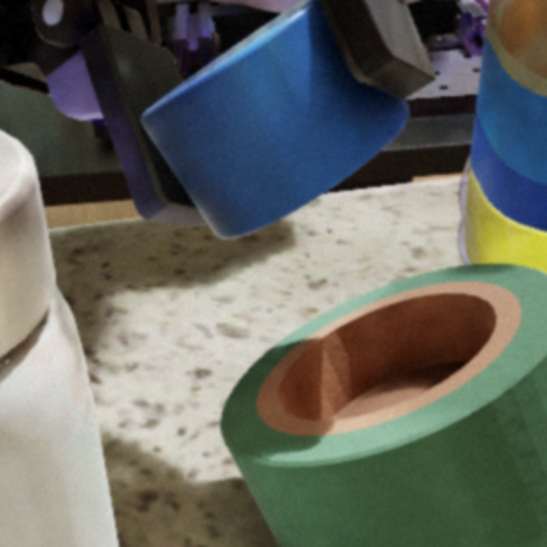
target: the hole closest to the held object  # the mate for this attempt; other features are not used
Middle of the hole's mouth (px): [382, 352]
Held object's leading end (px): [313, 176]
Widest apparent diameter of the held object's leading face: 231 px
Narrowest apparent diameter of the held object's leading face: 43 px
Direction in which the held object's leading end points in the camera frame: [0.55, 0.78, 0.29]
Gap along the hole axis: 33.2 mm
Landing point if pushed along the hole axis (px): [379, 329]
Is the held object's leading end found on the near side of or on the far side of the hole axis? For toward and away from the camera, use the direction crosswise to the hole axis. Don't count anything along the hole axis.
Far side
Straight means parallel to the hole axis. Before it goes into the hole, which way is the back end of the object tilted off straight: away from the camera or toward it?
The back end is tilted 2° away from the camera.
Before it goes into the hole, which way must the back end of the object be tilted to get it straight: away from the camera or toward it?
The back end must be tilted 2° toward the camera.
